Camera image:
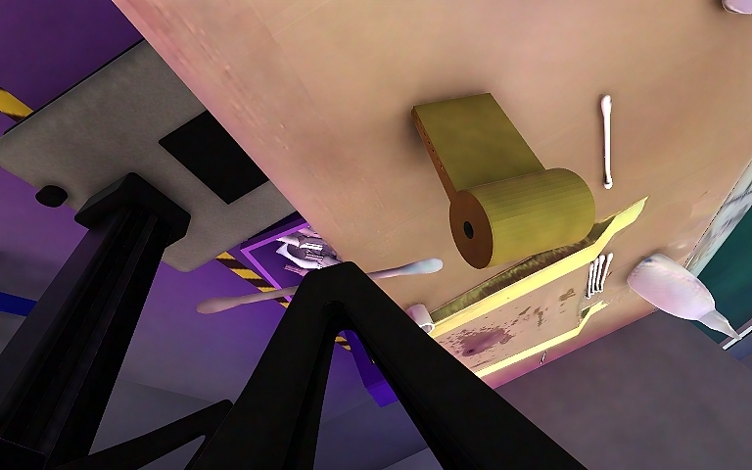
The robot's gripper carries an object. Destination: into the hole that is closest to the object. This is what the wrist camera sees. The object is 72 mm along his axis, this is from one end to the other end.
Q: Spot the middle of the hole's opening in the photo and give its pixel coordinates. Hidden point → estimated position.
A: [468, 230]
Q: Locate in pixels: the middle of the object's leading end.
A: [443, 263]
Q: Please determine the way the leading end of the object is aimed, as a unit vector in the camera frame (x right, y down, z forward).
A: [0.98, -0.18, -0.01]
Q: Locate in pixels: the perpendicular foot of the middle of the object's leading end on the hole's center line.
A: [426, 241]
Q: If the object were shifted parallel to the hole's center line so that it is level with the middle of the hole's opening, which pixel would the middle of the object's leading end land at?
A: [489, 250]
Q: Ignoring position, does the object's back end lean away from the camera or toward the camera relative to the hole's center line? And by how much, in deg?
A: away, 9°
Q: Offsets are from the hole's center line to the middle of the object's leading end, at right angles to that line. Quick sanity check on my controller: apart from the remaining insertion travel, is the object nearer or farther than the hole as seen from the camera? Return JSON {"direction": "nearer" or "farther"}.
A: {"direction": "nearer"}
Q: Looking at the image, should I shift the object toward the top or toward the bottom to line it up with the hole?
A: Shift it toward the top of the image.
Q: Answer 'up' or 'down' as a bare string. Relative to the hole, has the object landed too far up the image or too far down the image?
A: down
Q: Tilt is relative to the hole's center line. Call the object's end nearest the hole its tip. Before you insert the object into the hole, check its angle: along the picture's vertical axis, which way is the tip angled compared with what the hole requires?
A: Down
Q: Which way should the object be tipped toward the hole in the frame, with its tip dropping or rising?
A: rising
